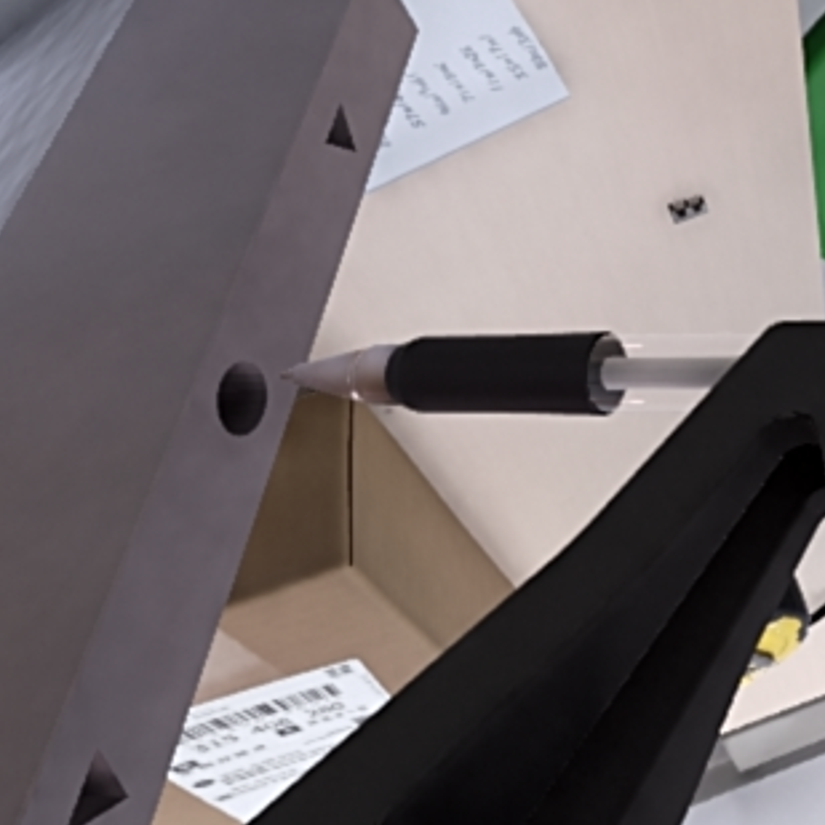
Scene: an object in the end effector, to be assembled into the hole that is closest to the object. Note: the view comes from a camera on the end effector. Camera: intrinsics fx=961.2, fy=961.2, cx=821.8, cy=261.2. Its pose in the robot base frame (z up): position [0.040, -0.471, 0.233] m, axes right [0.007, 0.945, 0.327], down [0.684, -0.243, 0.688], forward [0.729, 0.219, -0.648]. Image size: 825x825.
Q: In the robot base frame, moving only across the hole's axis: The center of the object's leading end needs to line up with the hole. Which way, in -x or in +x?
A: +x
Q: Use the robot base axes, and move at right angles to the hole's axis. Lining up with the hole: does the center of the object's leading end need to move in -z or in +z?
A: -z
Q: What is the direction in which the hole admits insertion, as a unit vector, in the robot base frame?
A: [0.07, -0.93, -0.35]
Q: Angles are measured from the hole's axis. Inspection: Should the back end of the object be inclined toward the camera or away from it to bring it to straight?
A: The back end should be inclined 13.7° away from the camera.
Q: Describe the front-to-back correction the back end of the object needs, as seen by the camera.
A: Leaning away from the camera
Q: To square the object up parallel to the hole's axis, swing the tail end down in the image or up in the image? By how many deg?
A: 1.2° up
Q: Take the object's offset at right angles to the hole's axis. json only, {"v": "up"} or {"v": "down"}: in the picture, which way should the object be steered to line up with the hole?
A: {"v": "down"}
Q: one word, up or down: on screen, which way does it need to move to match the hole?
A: down
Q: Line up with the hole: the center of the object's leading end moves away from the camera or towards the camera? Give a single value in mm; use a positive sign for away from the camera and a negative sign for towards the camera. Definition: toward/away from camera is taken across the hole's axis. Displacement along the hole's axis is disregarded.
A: 7.1
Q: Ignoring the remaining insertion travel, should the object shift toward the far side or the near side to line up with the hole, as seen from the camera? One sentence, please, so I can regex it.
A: It should shift toward the far side.
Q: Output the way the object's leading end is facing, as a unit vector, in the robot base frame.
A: [0.25, -0.84, -0.48]
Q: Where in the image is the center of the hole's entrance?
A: [242, 398]
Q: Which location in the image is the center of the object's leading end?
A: [282, 375]
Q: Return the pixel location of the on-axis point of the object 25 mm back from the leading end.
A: [425, 374]
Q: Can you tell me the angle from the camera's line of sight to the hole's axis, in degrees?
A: 54.5
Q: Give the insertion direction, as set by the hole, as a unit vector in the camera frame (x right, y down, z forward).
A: [-1.00, 0.03, 0.08]
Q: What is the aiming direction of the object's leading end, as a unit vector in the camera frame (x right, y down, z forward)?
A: [-0.95, 0.04, 0.31]
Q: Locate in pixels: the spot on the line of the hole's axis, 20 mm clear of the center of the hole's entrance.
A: [370, 395]
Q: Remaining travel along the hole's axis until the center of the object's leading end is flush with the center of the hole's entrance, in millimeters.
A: 10.9 mm
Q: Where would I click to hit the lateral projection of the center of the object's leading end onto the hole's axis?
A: [311, 396]
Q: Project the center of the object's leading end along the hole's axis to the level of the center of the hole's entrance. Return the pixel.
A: [210, 377]
